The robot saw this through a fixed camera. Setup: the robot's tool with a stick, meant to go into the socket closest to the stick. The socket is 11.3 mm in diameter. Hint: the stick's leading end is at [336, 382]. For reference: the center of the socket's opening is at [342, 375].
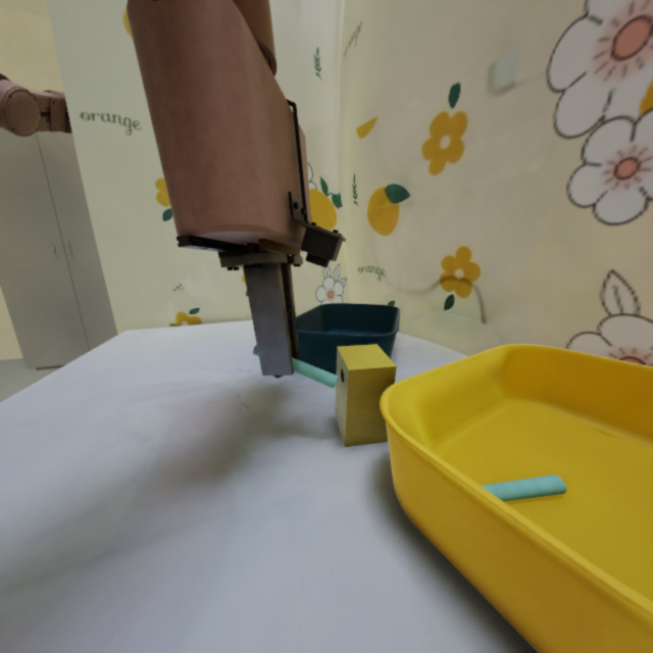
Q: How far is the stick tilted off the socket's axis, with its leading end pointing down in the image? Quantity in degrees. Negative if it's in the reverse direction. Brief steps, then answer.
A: Leading end at [336, 382]
50 mm back along its center line: [280, 359]
If it were straight, that would be at [273, 387]
The difference has a component of 28.3 px up in the image
At about 1.26 px/mm, that's 28.3 / 1.26 = 22.5 mm
Its back end leans asin(22.5 / 50) = 27° that way, so its leading end points down in the image
=> 27
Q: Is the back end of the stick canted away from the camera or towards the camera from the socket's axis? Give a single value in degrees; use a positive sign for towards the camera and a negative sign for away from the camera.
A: -10
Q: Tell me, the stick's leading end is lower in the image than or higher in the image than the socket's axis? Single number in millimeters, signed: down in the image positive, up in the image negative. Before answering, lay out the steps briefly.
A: Leading end at [336, 382], socket at [342, 375]
Gap along the axis ≈ 5.8 mm
Pushed straight in, it lands at [343, 381]
Its miss has a component of 6.0 px down in the image
Scale that way ≈ 1.25 px/mm
Offset = 6.0 / 1.25 = 4.8 mm
=> 4.8
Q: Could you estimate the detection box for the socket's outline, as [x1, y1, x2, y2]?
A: [340, 368, 344, 382]
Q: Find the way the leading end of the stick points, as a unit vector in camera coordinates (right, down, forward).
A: [0.93, 0.36, -0.10]
